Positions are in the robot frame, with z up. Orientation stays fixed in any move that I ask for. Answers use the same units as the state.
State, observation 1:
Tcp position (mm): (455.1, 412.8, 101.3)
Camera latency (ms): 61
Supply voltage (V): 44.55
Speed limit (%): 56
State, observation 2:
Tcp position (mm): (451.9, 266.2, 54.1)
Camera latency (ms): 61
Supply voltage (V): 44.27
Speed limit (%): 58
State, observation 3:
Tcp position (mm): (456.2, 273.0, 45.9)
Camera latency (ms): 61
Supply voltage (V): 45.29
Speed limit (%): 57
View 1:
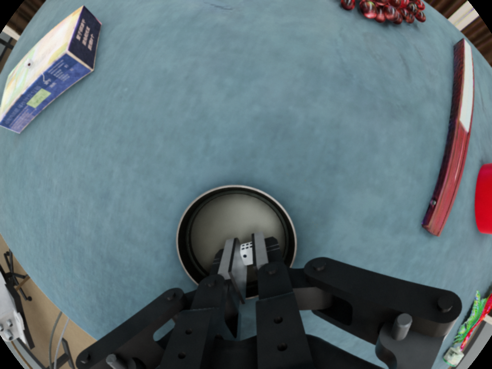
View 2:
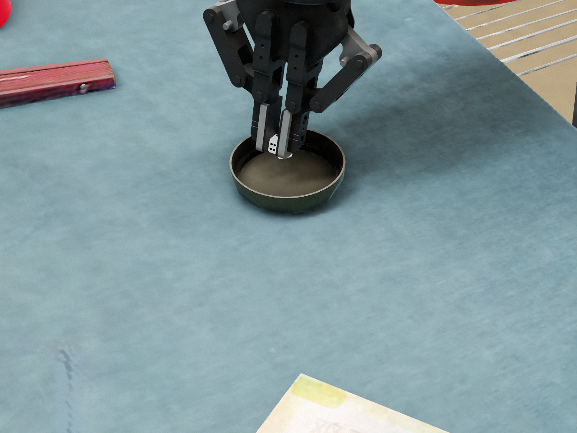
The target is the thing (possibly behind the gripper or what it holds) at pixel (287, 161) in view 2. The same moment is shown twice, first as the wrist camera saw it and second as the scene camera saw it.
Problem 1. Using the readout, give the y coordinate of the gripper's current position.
273.0 mm
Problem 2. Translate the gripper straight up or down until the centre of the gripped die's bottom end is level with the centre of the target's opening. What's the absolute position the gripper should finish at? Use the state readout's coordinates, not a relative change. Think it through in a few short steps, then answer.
Now at (456.2, 273.0, 45.9)
Move by (0.0, 0.0, -3.6)
x: 456.2 + 0.0 = 456.2
y: 273.0 + 0.0 = 273.0
z: 45.9 - 3.6 = 42.3
Answer: (456.2, 273.0, 42.3)
